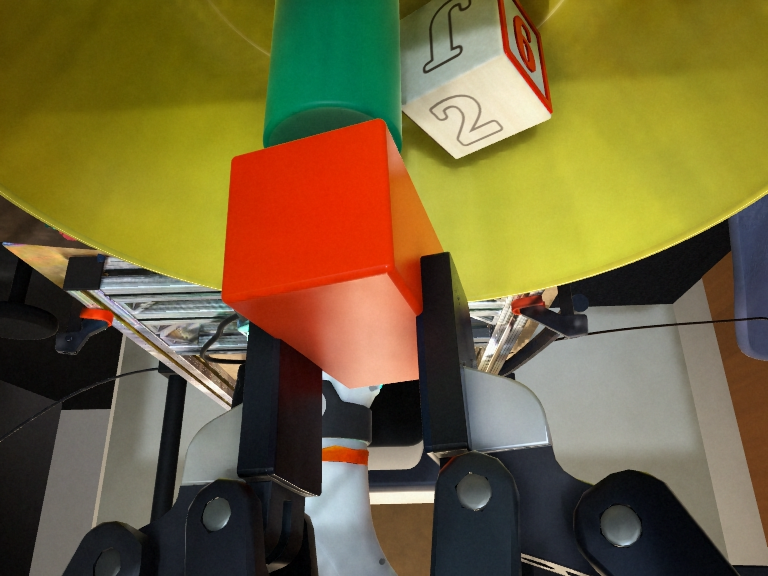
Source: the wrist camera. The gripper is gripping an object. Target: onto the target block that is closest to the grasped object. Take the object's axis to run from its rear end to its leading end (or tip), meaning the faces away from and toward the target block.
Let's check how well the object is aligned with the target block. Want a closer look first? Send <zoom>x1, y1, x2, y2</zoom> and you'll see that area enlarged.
<zoom>160, 40, 540, 420</zoom>
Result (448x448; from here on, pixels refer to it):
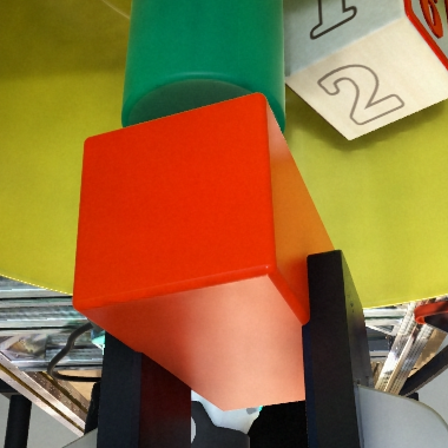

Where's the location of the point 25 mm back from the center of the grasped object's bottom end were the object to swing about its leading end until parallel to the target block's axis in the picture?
(235,337)

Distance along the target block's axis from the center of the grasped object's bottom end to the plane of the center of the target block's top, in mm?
8.5 mm

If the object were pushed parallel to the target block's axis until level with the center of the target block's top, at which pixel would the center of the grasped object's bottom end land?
(235,169)

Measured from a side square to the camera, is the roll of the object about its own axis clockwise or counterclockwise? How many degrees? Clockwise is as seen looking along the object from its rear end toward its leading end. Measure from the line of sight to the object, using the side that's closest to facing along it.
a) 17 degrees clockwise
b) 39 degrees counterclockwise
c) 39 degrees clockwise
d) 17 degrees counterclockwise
d

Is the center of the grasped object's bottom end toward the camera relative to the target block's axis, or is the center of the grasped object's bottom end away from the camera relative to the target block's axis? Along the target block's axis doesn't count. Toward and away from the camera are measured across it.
away

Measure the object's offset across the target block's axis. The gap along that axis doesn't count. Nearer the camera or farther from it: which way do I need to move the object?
Nearer the camera.

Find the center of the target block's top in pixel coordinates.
(204,131)

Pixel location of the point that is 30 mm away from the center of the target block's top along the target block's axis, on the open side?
(200,291)

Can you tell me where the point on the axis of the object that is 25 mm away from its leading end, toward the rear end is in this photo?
(241,335)

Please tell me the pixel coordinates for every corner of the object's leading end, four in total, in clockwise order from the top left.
(81,131), (263,84), (342,262), (217,286)

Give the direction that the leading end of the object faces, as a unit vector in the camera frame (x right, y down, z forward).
[-0.06, -0.91, 0.42]

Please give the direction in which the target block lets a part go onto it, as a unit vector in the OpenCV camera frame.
[-0.02, -0.92, 0.38]

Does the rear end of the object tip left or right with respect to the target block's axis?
right

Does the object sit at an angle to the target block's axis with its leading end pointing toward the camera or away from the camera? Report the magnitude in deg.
away, 2 degrees

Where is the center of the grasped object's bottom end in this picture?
(235,208)

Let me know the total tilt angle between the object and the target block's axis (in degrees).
3 degrees
